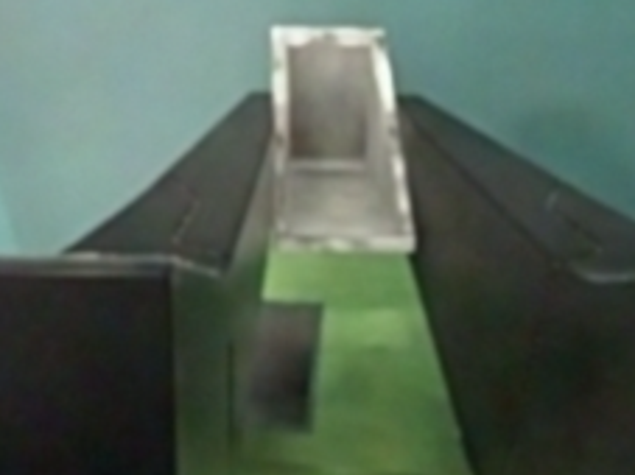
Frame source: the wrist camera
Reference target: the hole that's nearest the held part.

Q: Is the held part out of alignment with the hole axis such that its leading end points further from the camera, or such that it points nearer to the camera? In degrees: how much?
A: 1 degree further

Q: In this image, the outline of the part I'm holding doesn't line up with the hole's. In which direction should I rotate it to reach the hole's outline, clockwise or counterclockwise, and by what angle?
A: Clockwise, 8°.

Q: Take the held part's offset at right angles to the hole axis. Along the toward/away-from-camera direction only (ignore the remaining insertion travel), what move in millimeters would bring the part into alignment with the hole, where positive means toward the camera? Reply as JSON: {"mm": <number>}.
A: {"mm": 5.3}

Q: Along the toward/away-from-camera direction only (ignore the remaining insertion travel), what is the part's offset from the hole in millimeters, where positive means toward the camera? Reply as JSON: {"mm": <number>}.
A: {"mm": -5.3}
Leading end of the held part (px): (331, 212)
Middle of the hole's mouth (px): (249, 352)
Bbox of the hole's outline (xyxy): [158, 300, 318, 425]
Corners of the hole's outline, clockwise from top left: (208, 300), (318, 307), (306, 425), (158, 412)
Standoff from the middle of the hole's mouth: 20.3 mm
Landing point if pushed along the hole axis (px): (329, 336)
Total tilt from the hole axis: 1 degree
